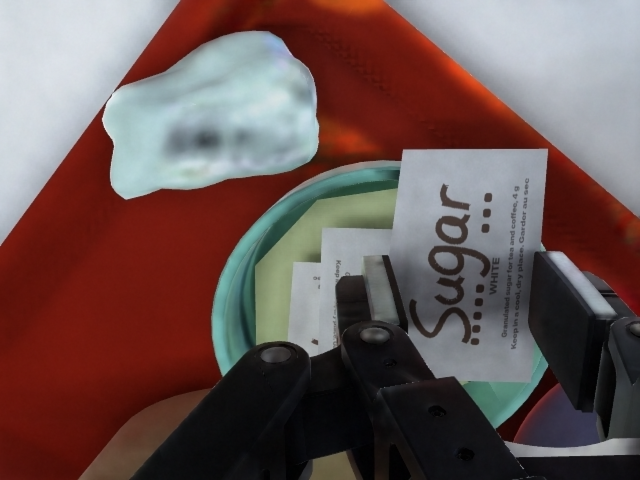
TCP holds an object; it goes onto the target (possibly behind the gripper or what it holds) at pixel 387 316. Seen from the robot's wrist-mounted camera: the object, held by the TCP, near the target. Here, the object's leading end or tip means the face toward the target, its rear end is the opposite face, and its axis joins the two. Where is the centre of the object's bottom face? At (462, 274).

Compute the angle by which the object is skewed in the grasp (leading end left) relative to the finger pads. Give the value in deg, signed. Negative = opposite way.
-0.9
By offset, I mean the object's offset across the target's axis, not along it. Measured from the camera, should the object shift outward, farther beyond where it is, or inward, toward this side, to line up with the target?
Outward
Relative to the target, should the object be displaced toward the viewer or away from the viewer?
Away from the viewer
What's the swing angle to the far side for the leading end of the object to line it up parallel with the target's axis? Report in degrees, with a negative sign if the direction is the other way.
-0.5
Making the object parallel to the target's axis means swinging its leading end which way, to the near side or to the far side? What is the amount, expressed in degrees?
near side, 0.5°
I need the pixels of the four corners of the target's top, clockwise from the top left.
(338, 250), (442, 249), (431, 376), (336, 377)
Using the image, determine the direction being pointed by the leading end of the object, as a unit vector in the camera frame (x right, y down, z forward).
[-0.01, -0.41, 0.91]
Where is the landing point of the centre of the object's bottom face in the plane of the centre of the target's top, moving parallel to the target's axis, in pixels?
(437, 218)
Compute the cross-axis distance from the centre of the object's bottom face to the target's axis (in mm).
36 mm
